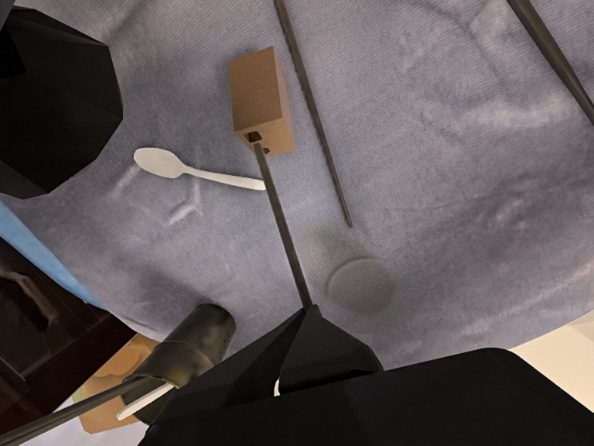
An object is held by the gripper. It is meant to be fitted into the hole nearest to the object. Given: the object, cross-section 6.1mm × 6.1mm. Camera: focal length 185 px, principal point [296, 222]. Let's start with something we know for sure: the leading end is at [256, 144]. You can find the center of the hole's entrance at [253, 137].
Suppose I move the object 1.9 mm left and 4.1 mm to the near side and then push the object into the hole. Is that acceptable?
No. That move goes the wrong way. Tilt the object's rear end 10° left and 2° to the far side, pivoting on its leading end. Roll it 10° counterclockwise, as seen from its rear end. Shift the object 1.9 mm left and 4.1 mm to the far side. Then push it straight in.
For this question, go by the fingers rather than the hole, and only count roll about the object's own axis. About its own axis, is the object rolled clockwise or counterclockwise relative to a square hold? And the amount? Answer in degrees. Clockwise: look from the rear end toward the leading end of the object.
Hard to tell from this view: somewhere between 44° clockwise and 1° clockwise. A closer look or another angle would help.
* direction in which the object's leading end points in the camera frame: [-0.31, -0.93, 0.17]
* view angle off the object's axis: 55°
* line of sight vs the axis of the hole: 54°
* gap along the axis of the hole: 9.0 mm
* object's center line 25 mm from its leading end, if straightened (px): [260, 178]
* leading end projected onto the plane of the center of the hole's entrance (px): [255, 133]
